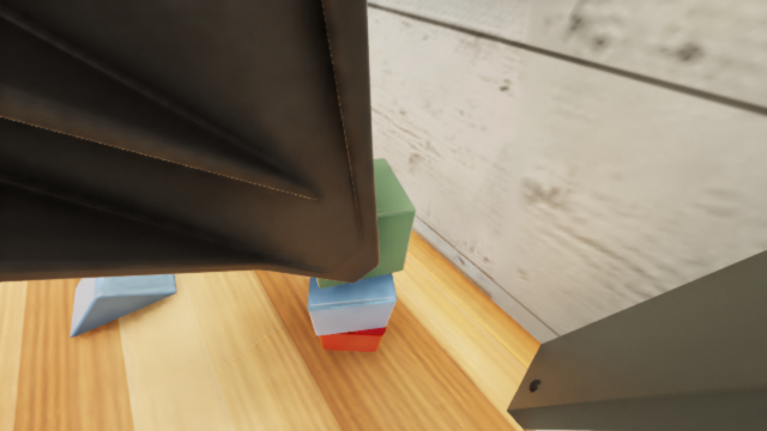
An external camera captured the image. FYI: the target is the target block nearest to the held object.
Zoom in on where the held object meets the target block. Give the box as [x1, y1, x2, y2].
[280, 180, 440, 340]
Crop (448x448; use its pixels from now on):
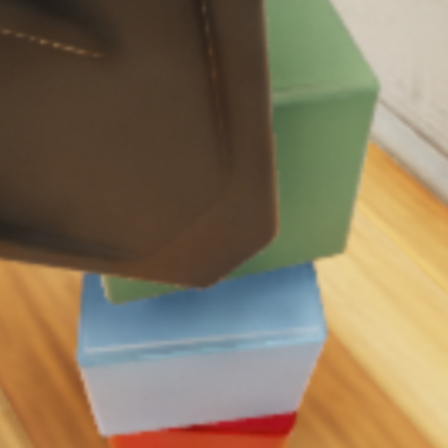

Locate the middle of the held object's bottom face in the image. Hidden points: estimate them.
(210, 190)

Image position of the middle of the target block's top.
(200, 238)

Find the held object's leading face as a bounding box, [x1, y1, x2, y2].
[92, 103, 348, 311]

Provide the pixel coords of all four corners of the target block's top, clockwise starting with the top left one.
(89, 154), (293, 146), (331, 337), (72, 363)

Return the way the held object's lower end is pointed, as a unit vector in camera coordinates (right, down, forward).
[-0.06, 0.74, 0.67]

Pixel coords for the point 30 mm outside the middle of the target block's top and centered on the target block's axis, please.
(207, 75)

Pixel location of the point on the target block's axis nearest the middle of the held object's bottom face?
(200, 230)

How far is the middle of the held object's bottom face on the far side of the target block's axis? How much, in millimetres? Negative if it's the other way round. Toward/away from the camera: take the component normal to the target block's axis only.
+6

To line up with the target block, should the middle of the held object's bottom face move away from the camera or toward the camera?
toward

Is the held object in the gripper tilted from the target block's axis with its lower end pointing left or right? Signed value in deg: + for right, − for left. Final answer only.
+4

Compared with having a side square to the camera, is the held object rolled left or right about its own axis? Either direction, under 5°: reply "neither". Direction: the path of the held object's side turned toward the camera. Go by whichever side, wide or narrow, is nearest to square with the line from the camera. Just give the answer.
right

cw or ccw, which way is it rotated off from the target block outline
ccw

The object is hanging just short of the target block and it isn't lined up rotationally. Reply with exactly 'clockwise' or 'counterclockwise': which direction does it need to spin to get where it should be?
clockwise

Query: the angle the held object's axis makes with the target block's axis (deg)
6°

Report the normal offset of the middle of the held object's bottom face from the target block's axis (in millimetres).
6 mm
